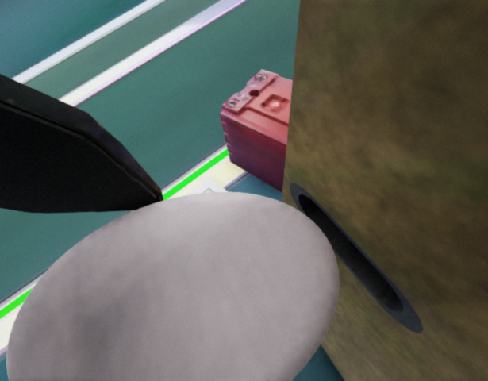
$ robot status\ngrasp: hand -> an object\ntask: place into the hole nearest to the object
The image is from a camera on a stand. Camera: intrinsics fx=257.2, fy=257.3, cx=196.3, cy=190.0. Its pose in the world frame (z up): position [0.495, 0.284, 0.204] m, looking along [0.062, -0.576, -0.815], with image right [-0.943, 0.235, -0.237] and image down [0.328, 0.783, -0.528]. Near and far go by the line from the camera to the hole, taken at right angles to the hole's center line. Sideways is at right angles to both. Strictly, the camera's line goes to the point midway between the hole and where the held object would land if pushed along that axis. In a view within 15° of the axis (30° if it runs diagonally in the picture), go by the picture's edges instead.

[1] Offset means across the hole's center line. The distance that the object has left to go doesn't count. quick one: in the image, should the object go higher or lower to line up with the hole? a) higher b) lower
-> b
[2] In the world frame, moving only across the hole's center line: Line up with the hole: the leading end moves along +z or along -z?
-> -z
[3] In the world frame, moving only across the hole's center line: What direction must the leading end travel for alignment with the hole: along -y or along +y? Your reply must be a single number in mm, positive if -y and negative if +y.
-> -1.0
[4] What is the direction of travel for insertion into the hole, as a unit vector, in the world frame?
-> [-0.98, -0.19, 0.00]
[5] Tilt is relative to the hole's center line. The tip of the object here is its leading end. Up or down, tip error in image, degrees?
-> Down 9°
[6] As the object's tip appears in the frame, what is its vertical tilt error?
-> Tip tilted down
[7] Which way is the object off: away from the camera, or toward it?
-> toward
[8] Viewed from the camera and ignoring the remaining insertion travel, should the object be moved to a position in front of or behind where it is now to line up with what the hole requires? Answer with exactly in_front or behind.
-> behind
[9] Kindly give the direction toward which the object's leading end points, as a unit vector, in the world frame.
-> [-1.00, -0.05, -0.08]
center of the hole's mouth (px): (342, 246)
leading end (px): (326, 238)
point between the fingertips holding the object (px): (184, 293)
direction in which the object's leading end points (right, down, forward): [0.95, -0.32, 0.03]
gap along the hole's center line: 6.5 mm
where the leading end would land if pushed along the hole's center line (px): (350, 225)
